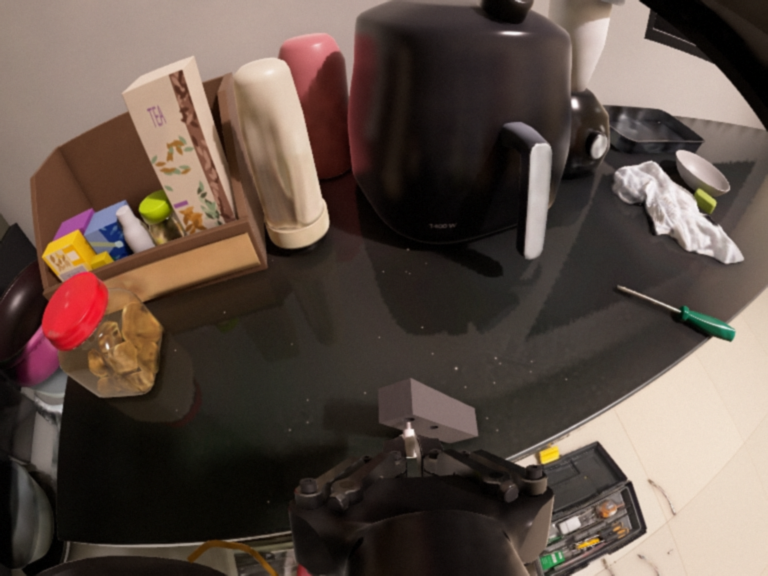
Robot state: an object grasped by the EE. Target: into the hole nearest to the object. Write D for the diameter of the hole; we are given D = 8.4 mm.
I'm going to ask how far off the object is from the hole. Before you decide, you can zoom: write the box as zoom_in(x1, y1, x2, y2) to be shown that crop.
zoom_in(370, 390, 470, 490)
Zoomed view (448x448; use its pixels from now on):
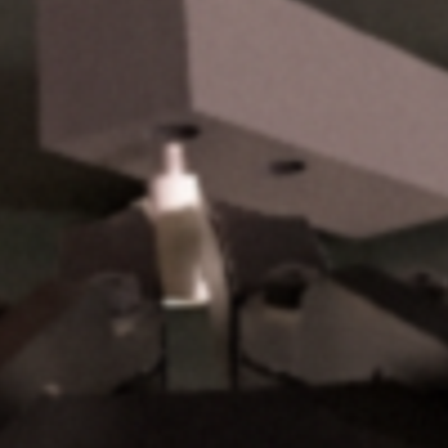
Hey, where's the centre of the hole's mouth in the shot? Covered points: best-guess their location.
x=171, y=133
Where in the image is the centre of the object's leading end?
x=170, y=143
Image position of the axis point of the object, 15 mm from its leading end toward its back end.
x=175, y=244
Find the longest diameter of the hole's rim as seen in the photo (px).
58
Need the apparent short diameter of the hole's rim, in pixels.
17
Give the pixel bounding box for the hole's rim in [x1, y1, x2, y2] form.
[142, 124, 201, 141]
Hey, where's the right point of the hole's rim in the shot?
x=201, y=131
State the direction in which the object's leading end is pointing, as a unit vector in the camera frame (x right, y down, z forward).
[-0.03, -0.87, 0.50]
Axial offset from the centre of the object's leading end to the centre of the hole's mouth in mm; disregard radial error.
2 mm
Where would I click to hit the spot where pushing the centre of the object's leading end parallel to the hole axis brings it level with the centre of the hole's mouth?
x=169, y=133
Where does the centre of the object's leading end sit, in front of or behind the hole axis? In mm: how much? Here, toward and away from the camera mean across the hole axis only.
Unclear from this view: probably between 1 mm in front and 9 mm behind. I'd look again from closer, or from another side.
